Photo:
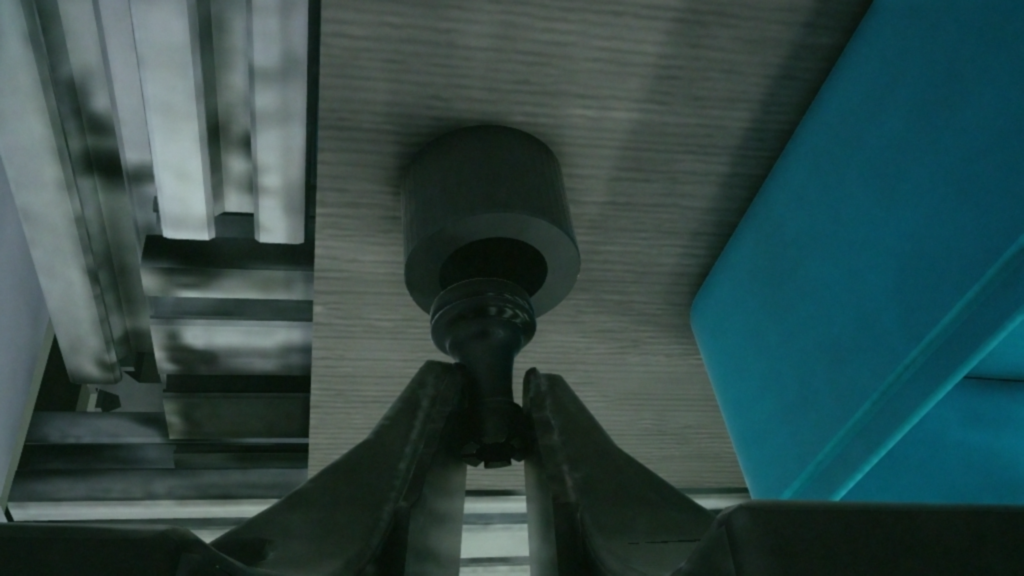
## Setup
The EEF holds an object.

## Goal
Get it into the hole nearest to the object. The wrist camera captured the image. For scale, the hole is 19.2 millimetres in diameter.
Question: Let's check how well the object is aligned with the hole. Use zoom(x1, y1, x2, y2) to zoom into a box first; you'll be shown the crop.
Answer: zoom(310, 120, 650, 460)
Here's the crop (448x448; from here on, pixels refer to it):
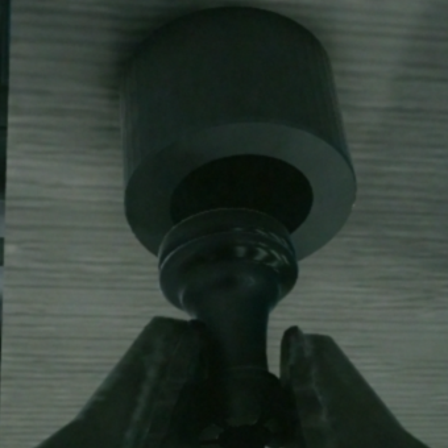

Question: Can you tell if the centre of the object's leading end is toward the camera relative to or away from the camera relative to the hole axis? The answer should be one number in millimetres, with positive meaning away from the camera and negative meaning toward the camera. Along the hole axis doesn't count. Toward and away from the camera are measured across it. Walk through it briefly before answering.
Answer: Leading end at [225, 247], hole at [241, 204]
Gap along the axis ≈ 7.7 mm
Pushed straight in, it lands at [220, 202]
Its miss has a component of 4.4 px toward the camera
Scale that way ≈ 4.98 px/mm
Offset = 4.4 / 4.98 = 0.9 mm
=> -0.9

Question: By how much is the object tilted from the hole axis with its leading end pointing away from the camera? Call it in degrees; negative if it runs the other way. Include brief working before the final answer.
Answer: If it were straight, the object would be seen about 51° from end-on
It's seen about 54° from end-on
Its back end leans 54 - 51 = 3° away from the camera, so its leading end points toward the camera
=> -3

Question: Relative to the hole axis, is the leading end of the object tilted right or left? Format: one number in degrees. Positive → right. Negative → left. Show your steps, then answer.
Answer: Leading end at [225, 247]
20 mm back along its center line: [239, 383]
If it were straight, that would be at [240, 377]
The difference has a component of 1.5 px left
At about 8.47 px/mm, that's 1.5 / 8.47 = 0.2 mm
Its back end leans asin(0.2 / 20) = 1° that way, so its leading end points right
=> 1

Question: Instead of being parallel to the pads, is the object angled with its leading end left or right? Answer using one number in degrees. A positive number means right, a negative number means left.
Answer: -6
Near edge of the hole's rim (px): [236, 155]
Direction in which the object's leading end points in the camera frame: [-0.10, -0.80, 0.60]
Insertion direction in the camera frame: [-0.11, -0.75, 0.65]
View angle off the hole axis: 49 deg
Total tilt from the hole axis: 4 deg
